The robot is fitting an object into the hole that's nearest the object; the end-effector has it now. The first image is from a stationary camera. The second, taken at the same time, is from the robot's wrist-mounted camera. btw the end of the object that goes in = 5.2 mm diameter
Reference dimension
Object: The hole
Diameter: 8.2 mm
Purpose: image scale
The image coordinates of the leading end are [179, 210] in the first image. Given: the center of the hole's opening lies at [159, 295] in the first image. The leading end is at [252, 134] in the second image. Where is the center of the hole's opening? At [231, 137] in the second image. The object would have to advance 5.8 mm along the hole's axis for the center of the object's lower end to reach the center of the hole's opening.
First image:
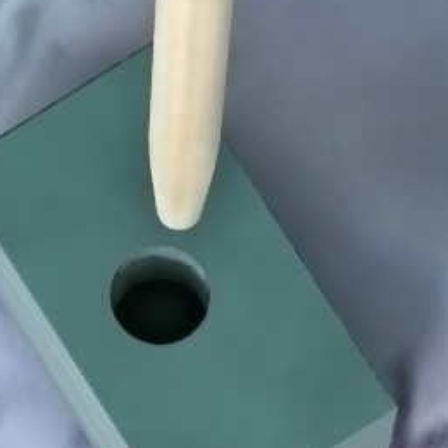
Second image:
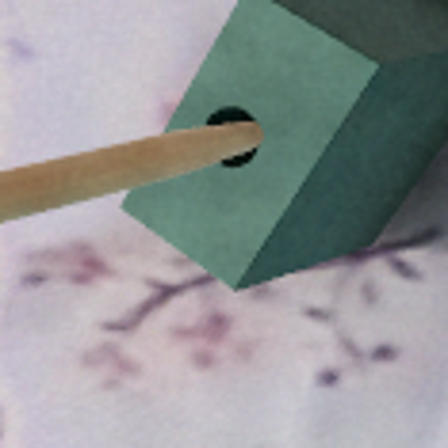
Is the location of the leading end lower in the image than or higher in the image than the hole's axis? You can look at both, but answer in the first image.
Higher
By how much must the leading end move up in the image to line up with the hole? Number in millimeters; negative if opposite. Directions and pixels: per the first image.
-6.1
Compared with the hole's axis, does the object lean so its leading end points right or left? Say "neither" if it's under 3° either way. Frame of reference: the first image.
neither
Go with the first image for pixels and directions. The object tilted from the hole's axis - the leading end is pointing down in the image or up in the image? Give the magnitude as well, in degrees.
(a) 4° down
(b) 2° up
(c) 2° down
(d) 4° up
a
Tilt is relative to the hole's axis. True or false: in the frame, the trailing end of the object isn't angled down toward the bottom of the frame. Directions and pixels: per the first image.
True
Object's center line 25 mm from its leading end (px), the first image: [184, 133]
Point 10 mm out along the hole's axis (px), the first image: [159, 275]
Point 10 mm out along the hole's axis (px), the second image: [190, 147]
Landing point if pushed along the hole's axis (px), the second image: [275, 128]
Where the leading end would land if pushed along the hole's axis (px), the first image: [179, 222]
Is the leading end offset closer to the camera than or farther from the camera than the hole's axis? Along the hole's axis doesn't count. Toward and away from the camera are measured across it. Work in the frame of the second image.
Closer
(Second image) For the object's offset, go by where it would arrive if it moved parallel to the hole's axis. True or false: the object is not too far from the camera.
True
